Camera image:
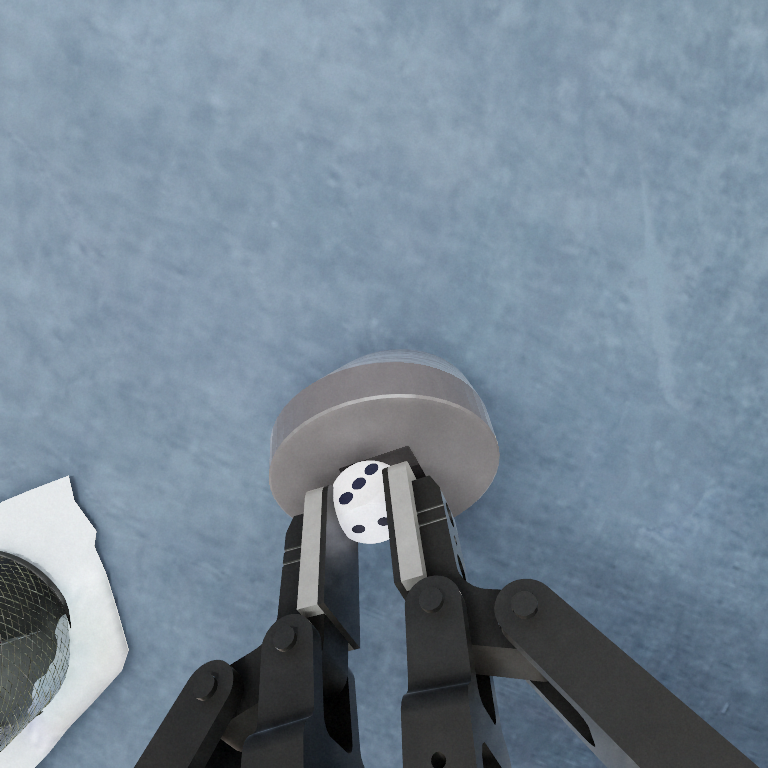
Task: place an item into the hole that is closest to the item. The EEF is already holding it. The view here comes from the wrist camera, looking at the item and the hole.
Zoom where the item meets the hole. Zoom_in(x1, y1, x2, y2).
zoom_in(270, 360, 510, 600)
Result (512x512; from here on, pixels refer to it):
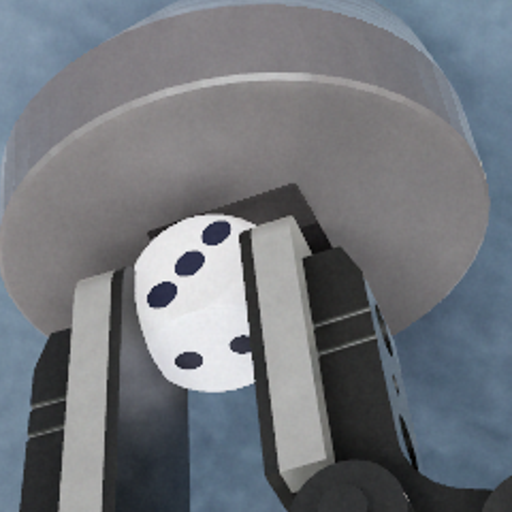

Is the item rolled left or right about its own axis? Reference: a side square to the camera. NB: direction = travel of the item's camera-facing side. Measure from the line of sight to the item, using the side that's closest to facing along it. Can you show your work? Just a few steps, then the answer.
Across its leading end, its midline runs from (157, 273) to (267, 238)
Square to the camera, that would run from (151, 258) to (271, 252)
So it's rolled about 21° left
=> left

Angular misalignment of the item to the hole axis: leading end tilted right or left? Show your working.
Leading end at (211, 255)
10 mm back along its center line: (214, 312)
If it were straight, that would be at (219, 317)
The difference has a component of 4.0 px left
At about 7.67 px/mm, that's 4.0 / 7.67 = 0.5 mm
Its rear end leans asin(0.5 / 10) = 3° that way, so its leading end points right
=> right

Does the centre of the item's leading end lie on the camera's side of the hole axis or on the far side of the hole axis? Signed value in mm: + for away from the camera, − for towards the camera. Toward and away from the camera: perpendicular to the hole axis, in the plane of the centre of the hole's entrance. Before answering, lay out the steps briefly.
Leading end at (211, 255), hole at (247, 251)
Gap along the axis ≈ 5.0 mm
Pushed straight in, it lands at (208, 226)
Its miss has a component of 29.5 px towards the camera
Scale that way ≈ 4.33 px/mm
Offset = 29.5 / 4.33 = 6.8 mm
=> -6.8

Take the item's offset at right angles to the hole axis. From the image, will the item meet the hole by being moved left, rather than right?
No

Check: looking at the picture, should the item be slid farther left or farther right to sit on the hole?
Farther right

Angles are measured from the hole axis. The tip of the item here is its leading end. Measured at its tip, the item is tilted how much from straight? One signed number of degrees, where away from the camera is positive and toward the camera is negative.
+6°

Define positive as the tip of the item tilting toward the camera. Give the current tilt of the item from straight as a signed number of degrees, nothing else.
-6

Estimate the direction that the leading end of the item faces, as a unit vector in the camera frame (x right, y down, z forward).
[-0.05, -0.61, 0.79]

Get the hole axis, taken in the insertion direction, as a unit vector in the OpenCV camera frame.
[-0.11, -0.69, 0.72]

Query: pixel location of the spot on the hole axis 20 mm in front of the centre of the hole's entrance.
(265, 373)
